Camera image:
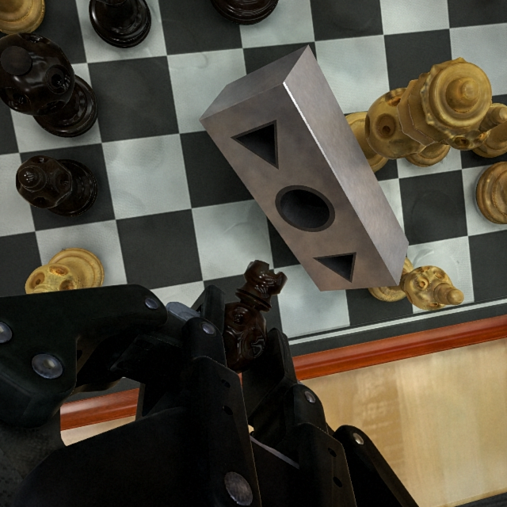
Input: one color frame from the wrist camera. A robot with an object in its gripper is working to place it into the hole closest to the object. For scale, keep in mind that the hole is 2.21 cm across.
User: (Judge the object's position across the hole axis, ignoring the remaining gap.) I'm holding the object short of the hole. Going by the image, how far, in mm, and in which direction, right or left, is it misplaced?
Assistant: 2.6 mm, left

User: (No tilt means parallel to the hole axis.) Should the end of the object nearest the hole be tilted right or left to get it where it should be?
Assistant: left

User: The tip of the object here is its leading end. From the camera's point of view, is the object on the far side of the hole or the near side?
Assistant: The far side

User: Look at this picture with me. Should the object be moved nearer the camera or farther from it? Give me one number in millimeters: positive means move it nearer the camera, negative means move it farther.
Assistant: +5.3 mm

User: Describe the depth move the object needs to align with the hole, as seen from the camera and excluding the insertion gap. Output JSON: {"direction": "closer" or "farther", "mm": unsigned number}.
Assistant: {"direction": "closer", "mm": 5.3}

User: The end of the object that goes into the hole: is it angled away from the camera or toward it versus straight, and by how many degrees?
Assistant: Toward the camera, 19°
